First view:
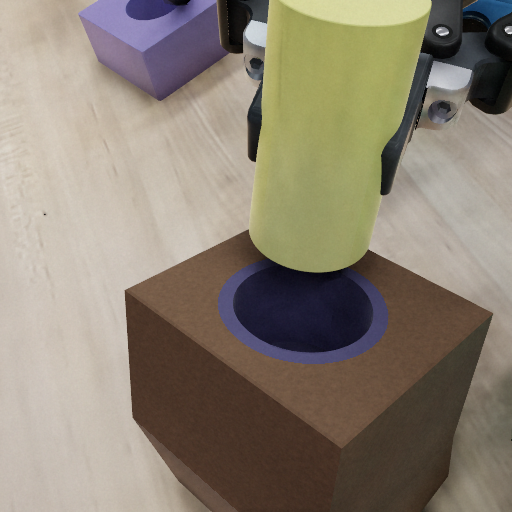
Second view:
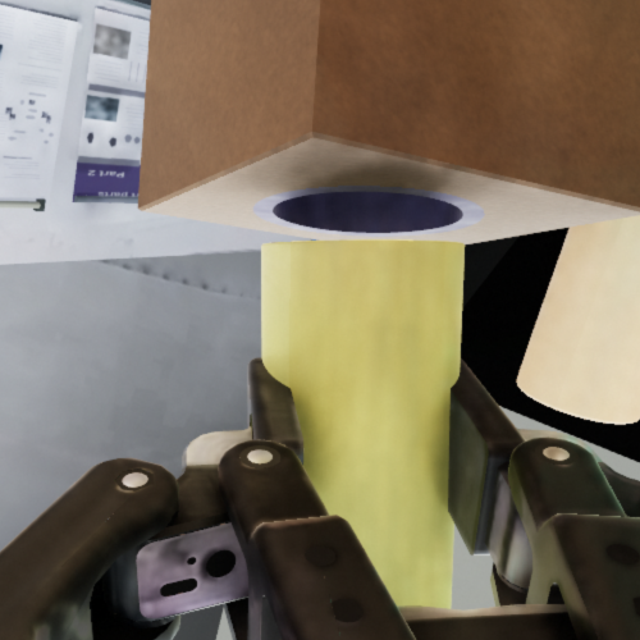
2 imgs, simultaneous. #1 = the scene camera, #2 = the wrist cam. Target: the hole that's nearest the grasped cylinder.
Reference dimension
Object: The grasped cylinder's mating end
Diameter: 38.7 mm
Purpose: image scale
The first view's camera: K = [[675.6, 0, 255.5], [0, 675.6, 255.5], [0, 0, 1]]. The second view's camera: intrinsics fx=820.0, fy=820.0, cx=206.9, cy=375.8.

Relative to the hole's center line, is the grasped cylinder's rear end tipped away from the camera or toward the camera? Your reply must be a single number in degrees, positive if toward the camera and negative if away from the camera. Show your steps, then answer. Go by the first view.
If it were straight, the grasped cylinder would be seen about 59° from end-on
It's seen about 51° from end-on
Its rear end leans 59 - 51 = 8° toward the camera, so its leading end points away from the camera
Final answer: 8
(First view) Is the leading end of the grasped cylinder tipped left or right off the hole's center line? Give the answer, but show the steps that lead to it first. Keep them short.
Leading end at (309, 230)
50 mm back along its center line: (334, 85)
If it were straight, that would be at (328, 73)
The difference has a component of 7.2 px right
At about 3.76 px/mm, that's 7.2 / 3.76 = 1.9 mm
Its rear end leans asin(1.9 / 50) = 2° that way, so its leading end points left
Final answer: Left
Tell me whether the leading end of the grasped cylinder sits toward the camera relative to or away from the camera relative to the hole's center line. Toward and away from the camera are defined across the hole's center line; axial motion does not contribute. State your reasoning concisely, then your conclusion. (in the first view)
The first view: leading end at (309, 230), hole at (303, 304)
The second view: leading end at (360, 243), hole at (366, 214)
Let g be the gap along the axis, d the offset away from the first view's camera, and s the offset to the right in the first view
s ≈ -0.9 mm
In the first view it looks 22.9 mm out along the axis: 0.79 g + 0.61 d = 22.9
In the second view it looks 5.5 mm out along the axis: 0.98 g - 0.21 d = 5.5
Solving: g = 10.7 mm, d = 23.7 mm
Final answer: Away
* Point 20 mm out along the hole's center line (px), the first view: (310, 246)
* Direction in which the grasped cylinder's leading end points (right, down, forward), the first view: [-0.08, 0.74, 0.67]
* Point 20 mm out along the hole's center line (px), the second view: (360, 305)
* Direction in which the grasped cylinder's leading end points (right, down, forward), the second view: [0.00, -0.99, -0.12]
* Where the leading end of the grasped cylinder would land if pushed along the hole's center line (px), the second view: (363, 187)
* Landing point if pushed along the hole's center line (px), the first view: (306, 259)
